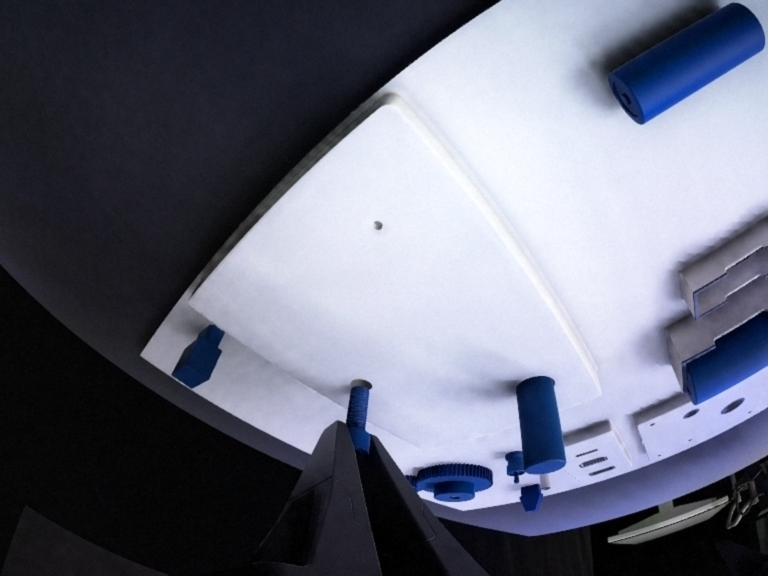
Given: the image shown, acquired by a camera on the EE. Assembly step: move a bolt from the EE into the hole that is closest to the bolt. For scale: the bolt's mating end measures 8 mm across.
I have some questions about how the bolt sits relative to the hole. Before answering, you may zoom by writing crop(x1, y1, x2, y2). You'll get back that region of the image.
crop(280, 340, 390, 450)
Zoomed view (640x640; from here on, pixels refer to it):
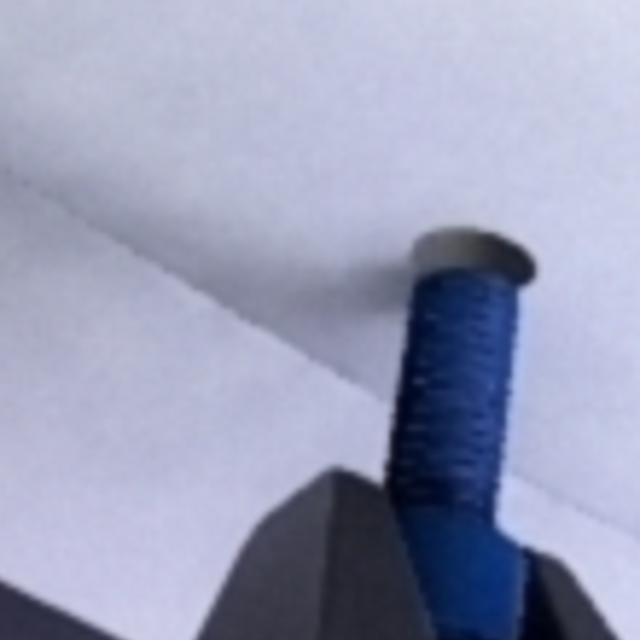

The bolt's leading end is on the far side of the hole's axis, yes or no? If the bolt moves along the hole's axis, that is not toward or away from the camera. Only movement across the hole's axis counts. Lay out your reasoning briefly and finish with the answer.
Leading end at [466, 296], hole at [472, 263]
Gap along the axis ≈ 0.7 mm
Pushed straight in, it lands at [467, 287]
Its miss has a component of 25.2 px to the far side
Scale that way ≈ 6.8 px/mm
Offset = 25.2 / 6.8 = 3.7 mm
=> yes

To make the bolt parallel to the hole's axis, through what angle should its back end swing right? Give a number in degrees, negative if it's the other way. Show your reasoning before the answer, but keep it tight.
Leading end at [466, 296]
20 mm back along its center line: [434, 541]
If it were straight, that would be at [423, 542]
The difference has a component of 10.6 px right
At about 14.75 px/mm, that's 10.6 / 14.75 = 0.7 mm
Its back end leans asin(0.7 / 20) = 2° that way, so its leading end points left
=> -2

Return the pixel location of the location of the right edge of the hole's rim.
[534, 274]

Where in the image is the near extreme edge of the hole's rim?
[478, 231]

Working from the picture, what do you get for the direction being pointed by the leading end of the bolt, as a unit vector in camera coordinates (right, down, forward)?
[0.07, -0.67, 0.74]

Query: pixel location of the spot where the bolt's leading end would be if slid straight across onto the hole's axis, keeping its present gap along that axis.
[471, 271]
